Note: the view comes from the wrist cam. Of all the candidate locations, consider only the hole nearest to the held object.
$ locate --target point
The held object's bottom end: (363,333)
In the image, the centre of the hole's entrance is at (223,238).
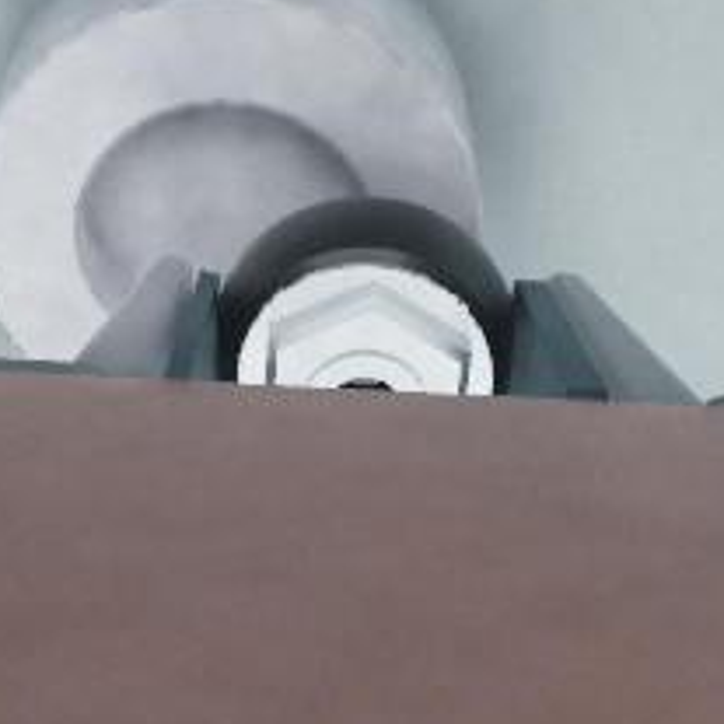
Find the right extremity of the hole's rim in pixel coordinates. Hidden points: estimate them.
(375,241)

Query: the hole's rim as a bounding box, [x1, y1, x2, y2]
[73, 100, 373, 365]

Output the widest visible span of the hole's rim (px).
301 px

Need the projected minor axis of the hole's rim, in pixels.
264 px

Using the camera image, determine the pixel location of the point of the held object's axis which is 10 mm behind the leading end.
(364,382)

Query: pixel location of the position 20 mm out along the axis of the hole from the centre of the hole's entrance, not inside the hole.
(214,336)

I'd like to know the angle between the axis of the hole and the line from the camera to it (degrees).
28°

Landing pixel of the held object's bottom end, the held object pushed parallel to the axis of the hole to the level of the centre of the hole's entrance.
(360,263)

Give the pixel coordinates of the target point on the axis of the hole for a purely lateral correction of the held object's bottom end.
(216,306)

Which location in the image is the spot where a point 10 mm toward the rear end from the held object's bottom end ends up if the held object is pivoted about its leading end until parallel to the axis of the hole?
(366,388)

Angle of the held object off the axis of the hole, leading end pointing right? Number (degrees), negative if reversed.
1

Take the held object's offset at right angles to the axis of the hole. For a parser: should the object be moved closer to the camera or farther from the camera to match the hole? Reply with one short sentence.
It should be moved closer to the camera.
